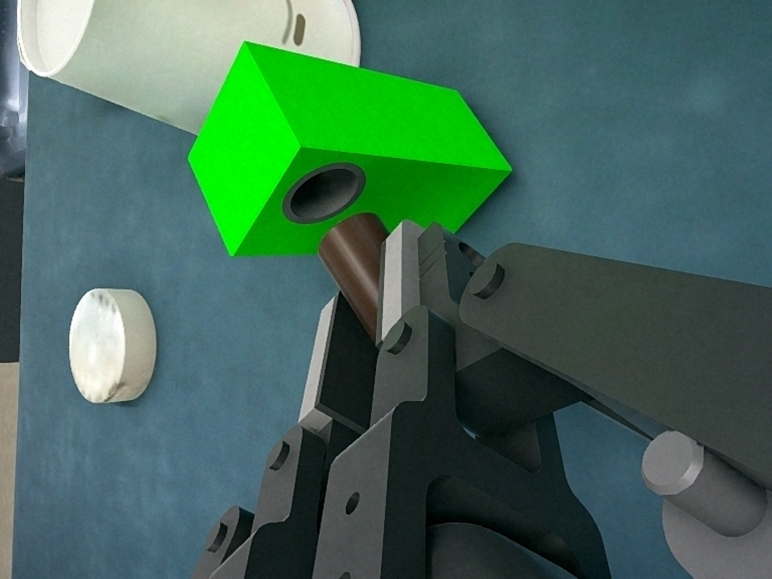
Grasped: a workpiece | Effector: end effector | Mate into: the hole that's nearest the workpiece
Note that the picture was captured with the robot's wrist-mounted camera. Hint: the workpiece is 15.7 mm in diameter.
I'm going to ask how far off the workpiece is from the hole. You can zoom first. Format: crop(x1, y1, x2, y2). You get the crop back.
crop(240, 140, 420, 320)
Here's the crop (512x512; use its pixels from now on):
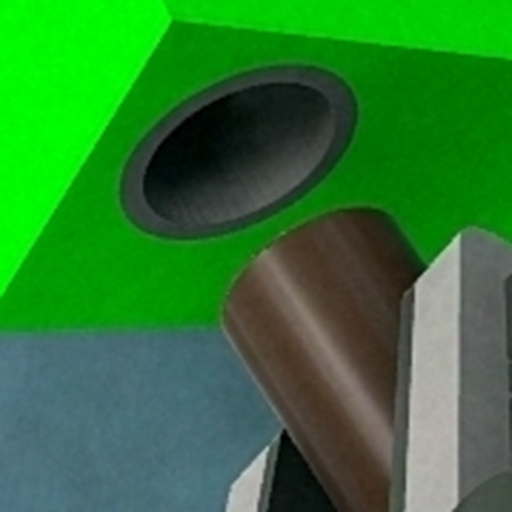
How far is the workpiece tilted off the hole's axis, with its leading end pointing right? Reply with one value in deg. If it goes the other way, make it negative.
-4
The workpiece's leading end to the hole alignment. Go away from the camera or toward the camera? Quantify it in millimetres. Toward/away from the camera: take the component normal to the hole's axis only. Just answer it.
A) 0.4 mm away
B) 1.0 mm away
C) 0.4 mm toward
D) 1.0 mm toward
B
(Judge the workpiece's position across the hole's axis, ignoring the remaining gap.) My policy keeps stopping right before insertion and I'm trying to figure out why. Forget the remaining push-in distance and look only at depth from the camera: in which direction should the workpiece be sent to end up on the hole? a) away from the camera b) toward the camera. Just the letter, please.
a
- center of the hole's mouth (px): [240, 156]
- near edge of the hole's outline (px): [211, 101]
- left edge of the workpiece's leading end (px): [223, 330]
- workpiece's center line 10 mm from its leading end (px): [374, 375]
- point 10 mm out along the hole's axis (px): [292, 252]
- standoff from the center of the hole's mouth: 13.2 mm
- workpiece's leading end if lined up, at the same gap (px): [309, 284]
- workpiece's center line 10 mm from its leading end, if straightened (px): [366, 380]
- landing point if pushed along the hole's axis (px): [241, 148]
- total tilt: 4°
